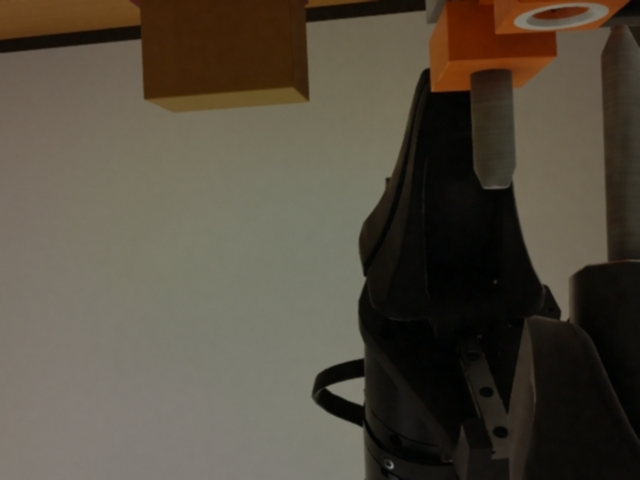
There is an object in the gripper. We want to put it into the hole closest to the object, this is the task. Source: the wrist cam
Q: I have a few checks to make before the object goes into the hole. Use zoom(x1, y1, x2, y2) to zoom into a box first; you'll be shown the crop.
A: zoom(380, 0, 640, 260)
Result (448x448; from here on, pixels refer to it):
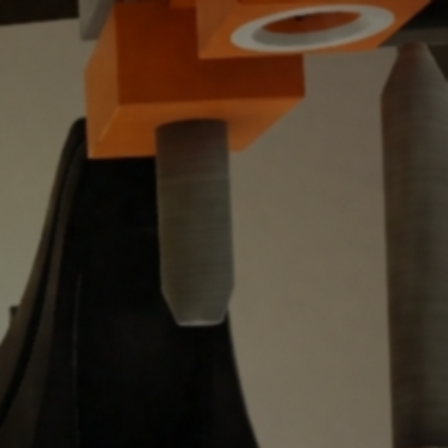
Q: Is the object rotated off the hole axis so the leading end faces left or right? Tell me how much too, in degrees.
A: 0.8° right
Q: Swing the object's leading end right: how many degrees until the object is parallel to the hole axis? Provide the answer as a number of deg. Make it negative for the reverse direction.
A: -0.8
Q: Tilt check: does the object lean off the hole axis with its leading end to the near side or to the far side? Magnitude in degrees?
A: 14.2° to the far side
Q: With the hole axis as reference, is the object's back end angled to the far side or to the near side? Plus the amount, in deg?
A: 14.2° to the near side
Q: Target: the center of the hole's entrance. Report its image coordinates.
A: (311, 29)
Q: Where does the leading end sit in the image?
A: (412, 44)
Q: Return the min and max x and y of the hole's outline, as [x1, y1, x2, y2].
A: [256, 13, 367, 44]
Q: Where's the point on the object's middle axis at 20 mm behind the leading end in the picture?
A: (421, 247)
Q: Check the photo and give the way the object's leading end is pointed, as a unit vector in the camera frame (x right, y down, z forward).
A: [0.05, -0.97, 0.23]
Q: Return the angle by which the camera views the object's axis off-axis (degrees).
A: 61.7
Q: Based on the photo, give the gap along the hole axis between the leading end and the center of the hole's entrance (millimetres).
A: 2.9
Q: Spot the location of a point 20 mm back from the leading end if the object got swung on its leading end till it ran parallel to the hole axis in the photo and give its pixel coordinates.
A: (422, 259)
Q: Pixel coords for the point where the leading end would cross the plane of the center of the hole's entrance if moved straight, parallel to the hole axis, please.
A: (411, 13)
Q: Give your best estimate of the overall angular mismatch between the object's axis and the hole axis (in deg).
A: 14.3
